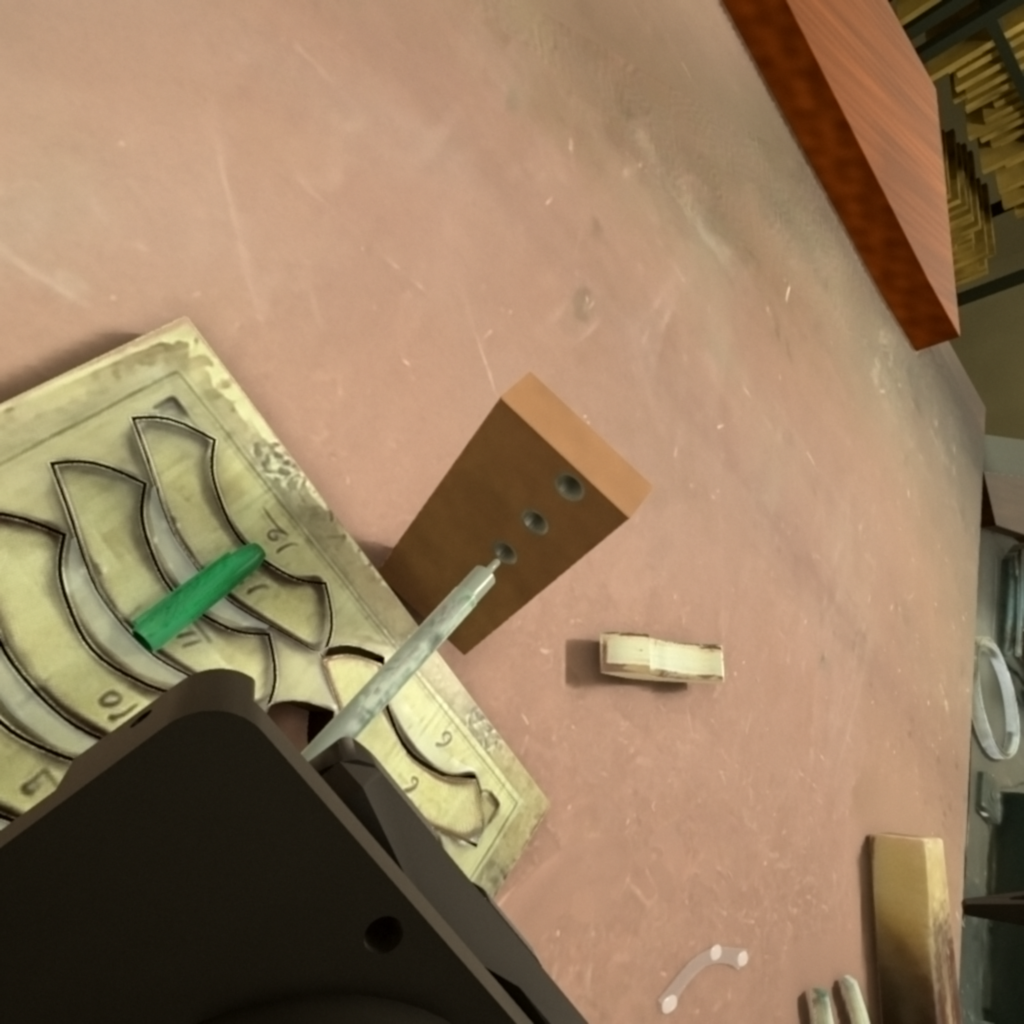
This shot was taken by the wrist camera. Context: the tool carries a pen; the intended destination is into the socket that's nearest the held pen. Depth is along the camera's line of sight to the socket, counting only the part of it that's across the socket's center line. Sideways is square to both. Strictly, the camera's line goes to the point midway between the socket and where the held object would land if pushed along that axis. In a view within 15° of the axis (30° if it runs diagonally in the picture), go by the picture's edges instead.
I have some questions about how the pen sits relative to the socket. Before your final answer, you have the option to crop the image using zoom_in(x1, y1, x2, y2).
zoom_in(430, 460, 590, 620)
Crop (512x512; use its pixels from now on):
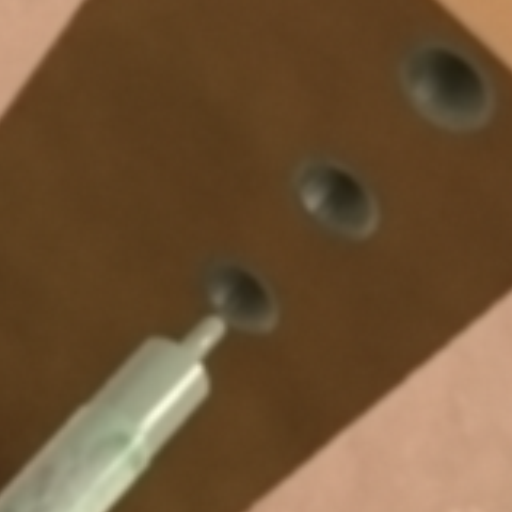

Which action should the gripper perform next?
It's lined up and straight, so slide it straight in.

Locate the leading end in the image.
(219, 320)

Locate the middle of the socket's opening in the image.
(334, 198)

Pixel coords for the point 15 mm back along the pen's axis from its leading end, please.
(125, 424)

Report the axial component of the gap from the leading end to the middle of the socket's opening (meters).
0.020

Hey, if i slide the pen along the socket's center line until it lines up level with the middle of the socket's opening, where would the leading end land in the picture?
(329, 198)

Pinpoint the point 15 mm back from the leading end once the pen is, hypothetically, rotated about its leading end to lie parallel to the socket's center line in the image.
(127, 422)

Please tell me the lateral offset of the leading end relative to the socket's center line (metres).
0.001
